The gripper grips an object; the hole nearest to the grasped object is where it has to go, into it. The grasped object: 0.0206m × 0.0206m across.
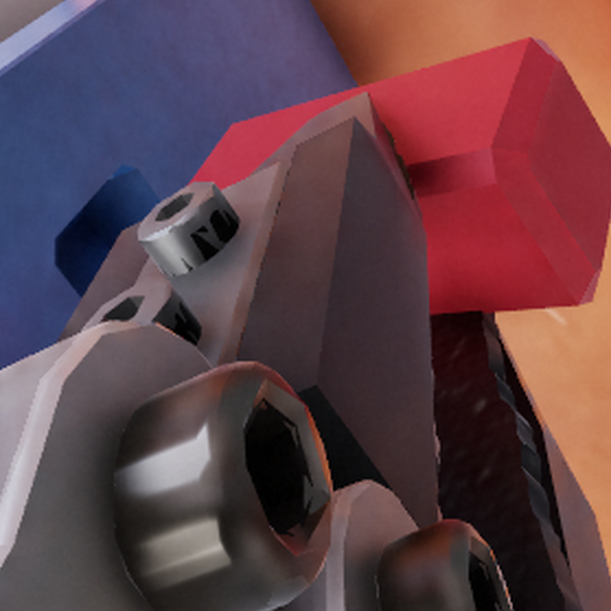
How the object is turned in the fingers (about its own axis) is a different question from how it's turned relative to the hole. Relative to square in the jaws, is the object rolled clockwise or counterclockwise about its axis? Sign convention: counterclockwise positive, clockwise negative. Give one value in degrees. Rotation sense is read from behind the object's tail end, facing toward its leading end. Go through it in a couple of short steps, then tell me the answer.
Across its leading end, its midline runs from (200, 167) to (294, 276)
Square in the fingers, that would run from (205, 161) to (290, 283)
So it's rolled about 7° counterclockwise
Final answer: 7
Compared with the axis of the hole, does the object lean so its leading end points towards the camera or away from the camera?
away
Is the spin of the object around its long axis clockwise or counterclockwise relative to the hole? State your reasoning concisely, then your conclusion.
Across its leading end, its midline runs from (200, 167) to (294, 276)
Matched to the hole, that would run from (206, 161) to (290, 283)
So it's rolled about 7° counterclockwise
Final answer: counterclockwise
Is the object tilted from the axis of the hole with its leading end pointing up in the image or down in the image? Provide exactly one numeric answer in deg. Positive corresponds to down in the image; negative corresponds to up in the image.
-5
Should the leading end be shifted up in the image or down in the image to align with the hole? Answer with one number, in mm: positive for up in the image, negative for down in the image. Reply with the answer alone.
0.3
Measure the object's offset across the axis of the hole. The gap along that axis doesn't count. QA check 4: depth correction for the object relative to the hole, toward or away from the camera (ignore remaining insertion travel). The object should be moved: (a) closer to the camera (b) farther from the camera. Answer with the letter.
b
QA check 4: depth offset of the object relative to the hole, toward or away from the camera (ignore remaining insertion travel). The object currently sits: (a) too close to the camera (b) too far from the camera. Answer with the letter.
a
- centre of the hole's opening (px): (134, 258)
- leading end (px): (249, 224)
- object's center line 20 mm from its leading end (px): (369, 201)
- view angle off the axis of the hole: 48°
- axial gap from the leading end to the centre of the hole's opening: 20.2 mm
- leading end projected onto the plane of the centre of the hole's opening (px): (131, 262)
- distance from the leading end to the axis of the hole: 0.8 mm
